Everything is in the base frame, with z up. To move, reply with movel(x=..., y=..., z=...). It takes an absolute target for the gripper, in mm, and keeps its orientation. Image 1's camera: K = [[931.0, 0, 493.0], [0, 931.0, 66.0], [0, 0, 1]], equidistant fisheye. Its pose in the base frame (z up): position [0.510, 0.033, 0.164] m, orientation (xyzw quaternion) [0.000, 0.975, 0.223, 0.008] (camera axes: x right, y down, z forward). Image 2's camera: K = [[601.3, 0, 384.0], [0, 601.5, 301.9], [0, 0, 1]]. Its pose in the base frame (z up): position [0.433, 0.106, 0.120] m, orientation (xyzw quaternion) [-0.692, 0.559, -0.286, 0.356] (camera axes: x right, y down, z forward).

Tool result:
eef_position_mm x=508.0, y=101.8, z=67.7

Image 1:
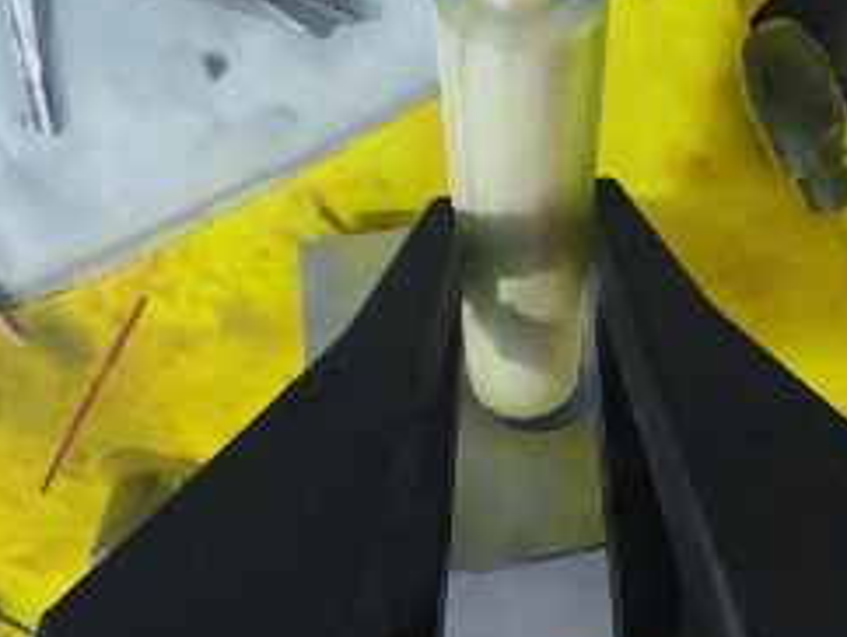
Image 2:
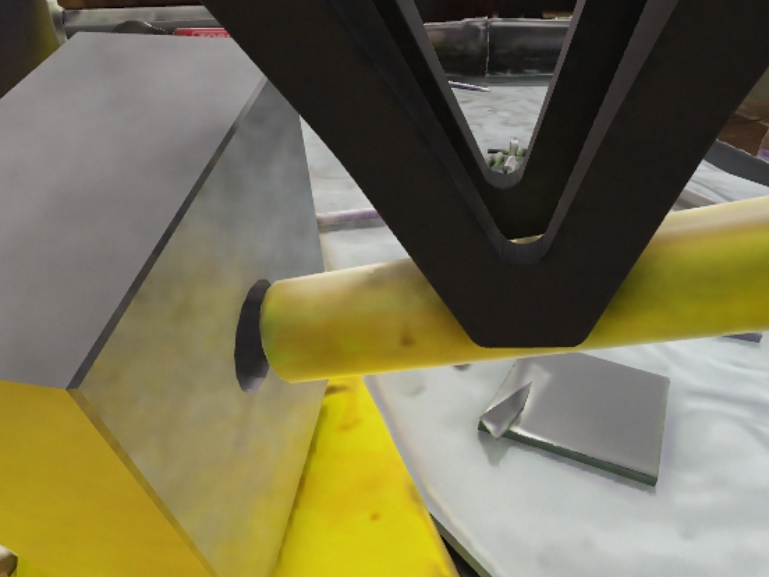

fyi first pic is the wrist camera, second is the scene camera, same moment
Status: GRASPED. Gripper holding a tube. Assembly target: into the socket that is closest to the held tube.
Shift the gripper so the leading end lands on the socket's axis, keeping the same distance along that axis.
movel(x=505.9, y=101.7, z=67.8)
